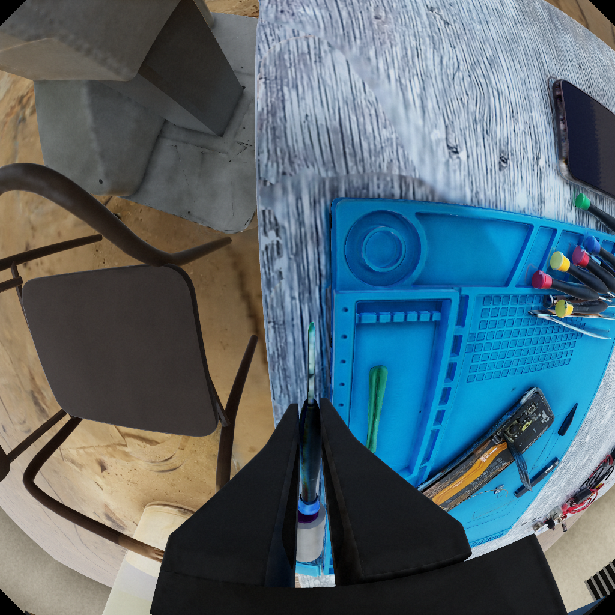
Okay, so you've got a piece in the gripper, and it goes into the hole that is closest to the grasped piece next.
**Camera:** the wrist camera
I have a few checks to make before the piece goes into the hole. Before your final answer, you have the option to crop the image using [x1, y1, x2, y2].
[260, 450, 360, 550]
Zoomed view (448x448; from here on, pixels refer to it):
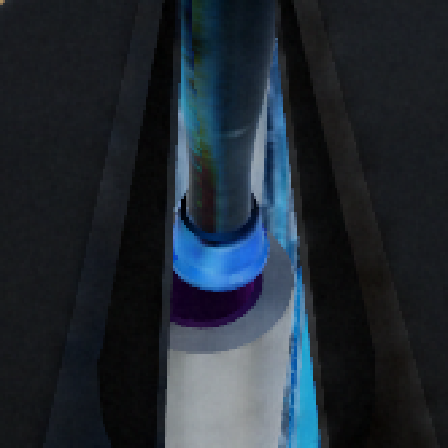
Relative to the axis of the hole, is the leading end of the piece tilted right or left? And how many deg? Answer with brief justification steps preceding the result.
Leading end at [217, 252]
50 mm back along its center line: [222, 35]
If it were straight, that would be at [220, 6]
The difference has a component of 2.0 px right
At about 9.87 px/mm, that's 2.0 / 9.87 = 0.2 mm
Its rear end leans asin(0.2 / 50) = 0° that way
Answer: 0 degrees
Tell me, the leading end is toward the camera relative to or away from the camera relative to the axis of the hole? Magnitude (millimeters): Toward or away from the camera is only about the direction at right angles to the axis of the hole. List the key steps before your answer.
Leading end at [217, 252], hole at [201, 279]
Gap along the axis ≈ 7.6 mm
Pushed straight in, it lands at [217, 280]
Its miss has a component of 1.2 px toward the camera
Scale that way ≈ 5.99 px/mm
Offset = 1.2 / 5.99 = 0.2 mm
Answer: 0.2 mm toward
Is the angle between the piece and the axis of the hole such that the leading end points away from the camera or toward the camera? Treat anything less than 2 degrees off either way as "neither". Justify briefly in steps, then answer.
If it were straight, the piece would be seen about 32° from end-on
It's seen about 27° from end-on
Its rear end leans 32 - 27 = 5° toward the camera, so its leading end points away from the camera
Answer: away
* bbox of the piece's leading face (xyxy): [167, 212, 268, 294]
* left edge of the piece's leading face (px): [167, 251]
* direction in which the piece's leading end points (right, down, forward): [-0.01, 0.92, 0.39]
